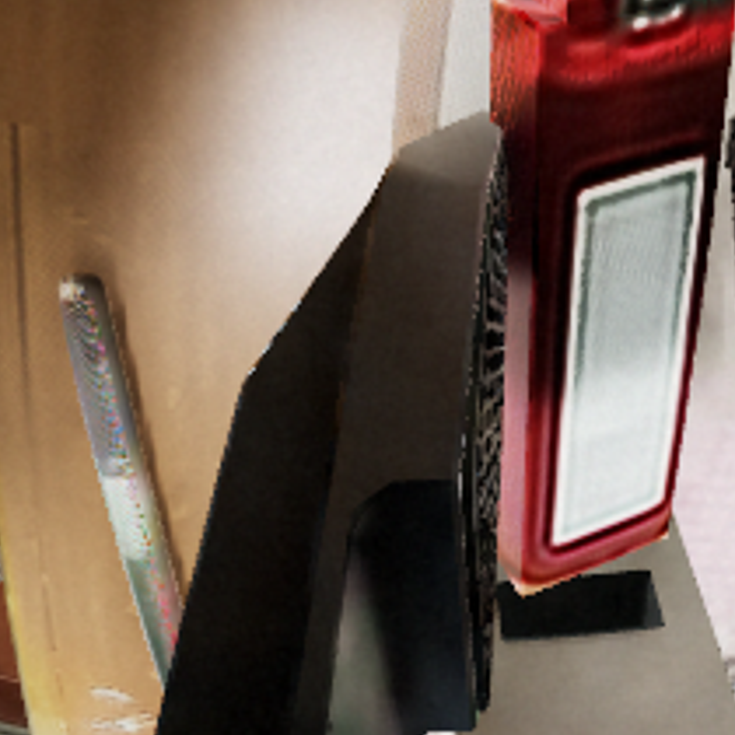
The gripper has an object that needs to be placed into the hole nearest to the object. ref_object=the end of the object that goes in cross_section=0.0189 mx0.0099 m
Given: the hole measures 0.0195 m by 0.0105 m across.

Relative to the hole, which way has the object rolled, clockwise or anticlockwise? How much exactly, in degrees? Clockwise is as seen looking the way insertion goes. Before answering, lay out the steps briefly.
Across its leading end, its midline runs from x=502, y=570 to x=648, y=517
Matched to the hole, that would run from x=495, y=550 to x=657, y=536
So it's rolled about 19° anticlockwise
So: 19 deg anticlockwise

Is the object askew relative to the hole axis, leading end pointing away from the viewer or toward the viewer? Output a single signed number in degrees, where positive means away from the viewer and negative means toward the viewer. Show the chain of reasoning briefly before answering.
If it were straight, the object would be seen about 47° from end-on
It's seen about 41° from end-on
Its tail end leans 47 - 41 = 6° toward the viewer, so its leading end points away from the viewer
So: 6

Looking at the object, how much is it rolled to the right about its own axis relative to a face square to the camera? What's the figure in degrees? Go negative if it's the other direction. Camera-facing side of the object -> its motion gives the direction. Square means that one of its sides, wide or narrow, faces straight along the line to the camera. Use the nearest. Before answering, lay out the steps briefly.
Across its leading end, its midline runs from x=502, y=570 to x=648, y=517
Square to the camera, that would run from x=495, y=538 to x=659, y=548
So it's rolled about 30° to the right
So: 30

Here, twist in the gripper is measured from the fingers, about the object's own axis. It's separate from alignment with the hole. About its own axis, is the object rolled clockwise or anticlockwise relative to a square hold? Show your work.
Across its leading end, its midline runs from x=502, y=570 to x=648, y=517
Square in the fingers, that would run from x=495, y=542 to x=659, y=544
So it's rolled about 27° anticlockwise
So: Anticlockwise

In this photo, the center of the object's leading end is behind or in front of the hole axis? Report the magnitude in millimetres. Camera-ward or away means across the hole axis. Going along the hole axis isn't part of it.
0.5 mm in front
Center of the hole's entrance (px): x=578, y=605
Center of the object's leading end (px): x=577, y=544
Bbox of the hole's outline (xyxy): [493, 568, 667, 642]
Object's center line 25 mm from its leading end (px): x=587, y=380
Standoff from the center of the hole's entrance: 10.8 mm
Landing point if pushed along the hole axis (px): x=574, y=608
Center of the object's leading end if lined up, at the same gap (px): x=582, y=541
